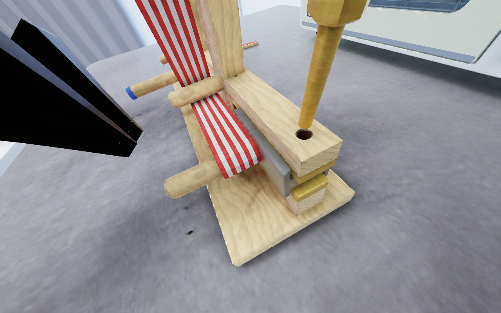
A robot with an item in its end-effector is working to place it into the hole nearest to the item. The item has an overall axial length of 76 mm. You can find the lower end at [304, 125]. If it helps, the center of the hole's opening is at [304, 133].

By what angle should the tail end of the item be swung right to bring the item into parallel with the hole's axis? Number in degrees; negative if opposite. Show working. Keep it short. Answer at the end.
Lower end at [304, 125]
30 mm back along its center line: [321, 63]
If it were straight, that would be at [311, 51]
The difference has a component of 10.6 px right
At about 3.54 px/mm, that's 10.6 / 3.54 = 3.0 mm
Its tail end leans asin(3.0 / 30) = 6° that way, so its lower end points left
=> -6
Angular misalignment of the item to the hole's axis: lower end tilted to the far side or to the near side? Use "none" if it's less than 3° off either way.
far side
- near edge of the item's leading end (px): [303, 130]
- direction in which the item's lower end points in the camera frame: [0.13, 0.42, 0.90]
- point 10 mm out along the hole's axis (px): [305, 116]
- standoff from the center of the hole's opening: 5.3 mm
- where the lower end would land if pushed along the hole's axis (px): [303, 133]
